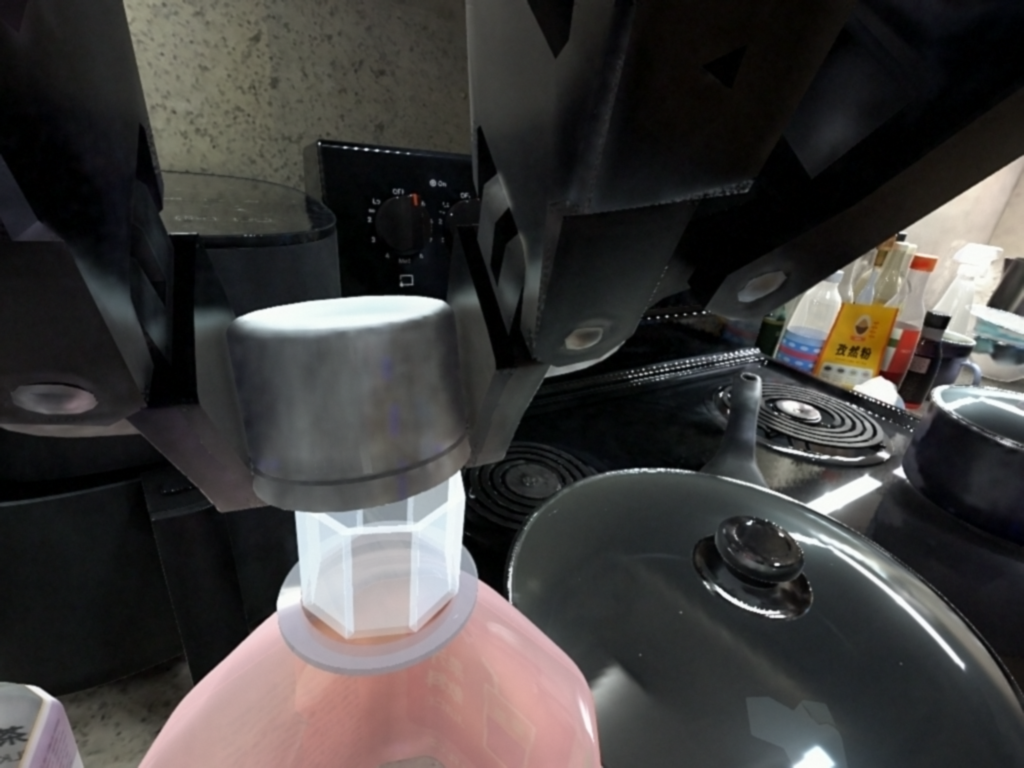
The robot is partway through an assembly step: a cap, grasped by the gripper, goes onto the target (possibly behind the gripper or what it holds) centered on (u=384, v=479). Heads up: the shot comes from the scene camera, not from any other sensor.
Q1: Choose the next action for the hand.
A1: Swing the cap's top 6° to the right and 8° toward the viewer, pivoting on its leading end. Move the cap 2.4 mm to the right. Then slide it straight on.
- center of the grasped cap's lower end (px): [368, 461]
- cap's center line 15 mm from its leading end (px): [354, 366]
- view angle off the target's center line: 55°
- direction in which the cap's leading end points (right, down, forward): [0.05, 0.95, 0.30]
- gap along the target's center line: 3.9 mm
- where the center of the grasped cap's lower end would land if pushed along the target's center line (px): [368, 482]
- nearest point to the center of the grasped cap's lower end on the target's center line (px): [384, 458]
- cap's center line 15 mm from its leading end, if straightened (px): [366, 371]
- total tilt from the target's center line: 11°
